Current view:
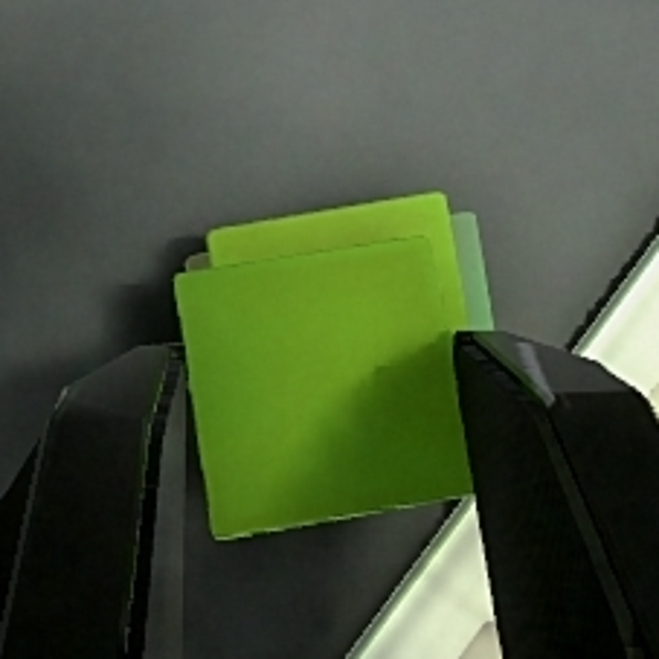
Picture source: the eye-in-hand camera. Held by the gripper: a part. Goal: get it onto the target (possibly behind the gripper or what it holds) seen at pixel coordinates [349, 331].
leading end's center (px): [323, 386]
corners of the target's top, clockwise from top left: [204, 229], [445, 188], [489, 430], [250, 480]
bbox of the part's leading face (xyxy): [174, 244, 480, 542]
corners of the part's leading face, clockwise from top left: [174, 283], [423, 244], [480, 494], [213, 542]
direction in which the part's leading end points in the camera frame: [-0.04, 0.32, 0.95]

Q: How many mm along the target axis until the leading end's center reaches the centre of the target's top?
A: Hard to tell when looking along the axis: probably 3 to 16 mm. A look from the side would settle it.
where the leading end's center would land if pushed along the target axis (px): [312, 383]

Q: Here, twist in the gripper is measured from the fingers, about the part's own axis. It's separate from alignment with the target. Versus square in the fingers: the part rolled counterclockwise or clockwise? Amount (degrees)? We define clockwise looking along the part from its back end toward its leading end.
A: counterclockwise, 9 deg

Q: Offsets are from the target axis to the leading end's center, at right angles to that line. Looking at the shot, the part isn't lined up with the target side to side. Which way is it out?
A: Left

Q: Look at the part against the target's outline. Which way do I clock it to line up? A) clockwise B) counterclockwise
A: B

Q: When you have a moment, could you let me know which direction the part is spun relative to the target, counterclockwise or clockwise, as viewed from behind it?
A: Clockwise

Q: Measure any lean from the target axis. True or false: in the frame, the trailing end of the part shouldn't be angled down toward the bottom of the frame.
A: False

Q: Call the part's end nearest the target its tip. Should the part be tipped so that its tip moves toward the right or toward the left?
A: Its tip should move toward the left.

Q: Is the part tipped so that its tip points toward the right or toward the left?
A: Its tip points toward the right.

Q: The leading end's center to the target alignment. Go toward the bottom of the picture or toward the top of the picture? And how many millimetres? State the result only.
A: up, 5.5 mm
